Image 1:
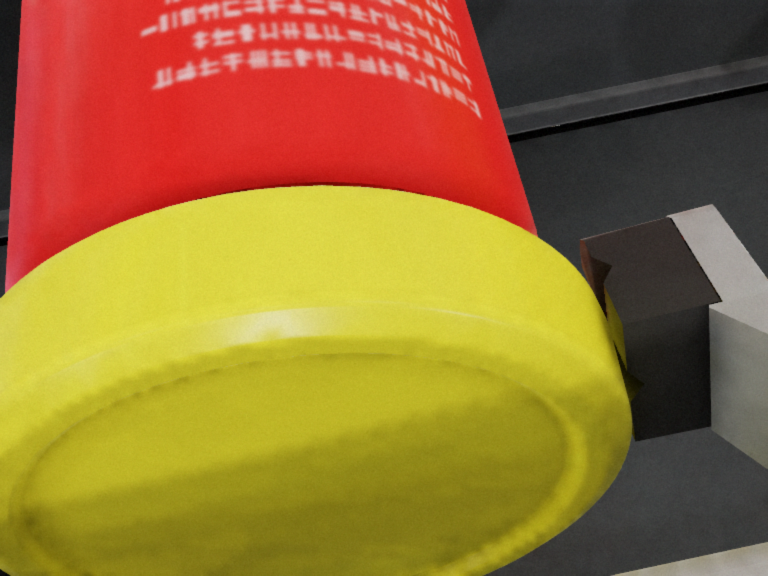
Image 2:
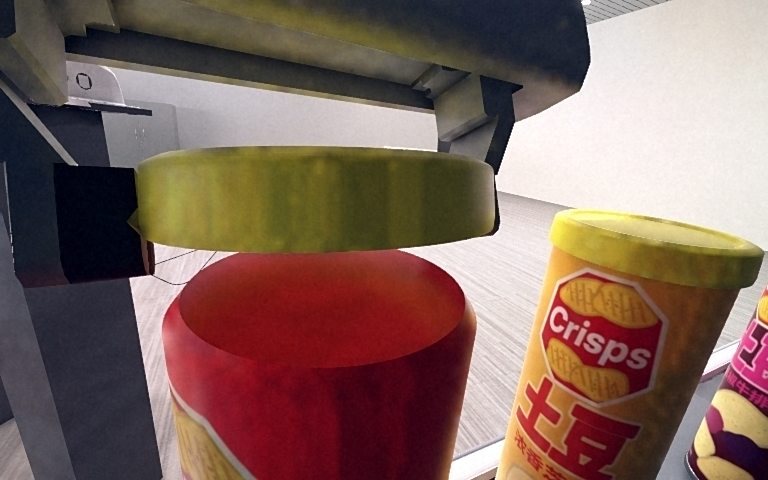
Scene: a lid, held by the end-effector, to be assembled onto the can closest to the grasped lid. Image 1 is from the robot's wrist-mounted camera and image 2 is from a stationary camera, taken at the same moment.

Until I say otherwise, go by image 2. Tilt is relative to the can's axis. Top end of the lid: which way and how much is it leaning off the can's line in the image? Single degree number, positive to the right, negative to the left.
-3°
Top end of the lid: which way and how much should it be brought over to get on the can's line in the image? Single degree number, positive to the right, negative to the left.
3°
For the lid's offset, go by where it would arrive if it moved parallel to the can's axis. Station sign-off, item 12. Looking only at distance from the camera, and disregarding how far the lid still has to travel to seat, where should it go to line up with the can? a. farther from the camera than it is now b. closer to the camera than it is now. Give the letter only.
b
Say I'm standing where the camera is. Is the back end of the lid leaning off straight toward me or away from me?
Away
